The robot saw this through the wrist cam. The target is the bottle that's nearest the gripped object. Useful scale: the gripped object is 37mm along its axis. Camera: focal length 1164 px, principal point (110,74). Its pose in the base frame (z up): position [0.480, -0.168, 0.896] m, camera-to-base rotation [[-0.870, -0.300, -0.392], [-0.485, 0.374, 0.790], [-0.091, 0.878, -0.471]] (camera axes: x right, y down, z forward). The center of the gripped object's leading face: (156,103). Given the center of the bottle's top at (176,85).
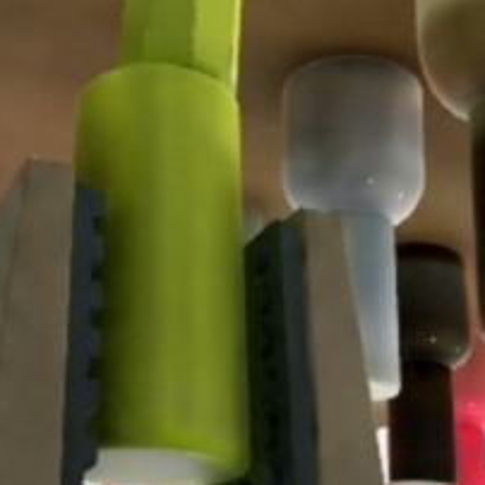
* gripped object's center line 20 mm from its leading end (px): (153,287)
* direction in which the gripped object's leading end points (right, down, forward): [0.04, -0.85, 0.52]
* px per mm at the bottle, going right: 9.5
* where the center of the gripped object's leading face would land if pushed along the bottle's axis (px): (158,77)
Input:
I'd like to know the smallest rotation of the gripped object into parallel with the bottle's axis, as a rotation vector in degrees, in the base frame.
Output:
[-5, 1, 0]
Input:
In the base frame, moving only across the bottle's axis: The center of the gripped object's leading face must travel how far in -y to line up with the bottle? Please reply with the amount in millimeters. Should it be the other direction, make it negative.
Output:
0
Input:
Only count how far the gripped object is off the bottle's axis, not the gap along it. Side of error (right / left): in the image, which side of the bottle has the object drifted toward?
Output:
Left
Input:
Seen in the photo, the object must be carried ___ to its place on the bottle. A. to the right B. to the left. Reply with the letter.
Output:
A
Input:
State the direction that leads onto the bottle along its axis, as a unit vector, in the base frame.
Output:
[0.00, 0.00, -1.00]
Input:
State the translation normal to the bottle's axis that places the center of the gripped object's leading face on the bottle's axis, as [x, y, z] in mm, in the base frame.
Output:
[-2.4, 0.5, 0.0]
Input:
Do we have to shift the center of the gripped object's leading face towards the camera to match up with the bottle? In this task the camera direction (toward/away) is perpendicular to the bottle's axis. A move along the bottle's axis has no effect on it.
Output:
no
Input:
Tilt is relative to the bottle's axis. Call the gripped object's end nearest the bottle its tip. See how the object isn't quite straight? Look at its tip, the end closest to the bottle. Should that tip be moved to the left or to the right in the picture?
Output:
Right
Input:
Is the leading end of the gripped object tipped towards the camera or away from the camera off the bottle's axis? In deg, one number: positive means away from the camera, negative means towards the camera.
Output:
3
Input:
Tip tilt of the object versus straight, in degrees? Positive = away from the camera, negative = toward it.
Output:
+3°
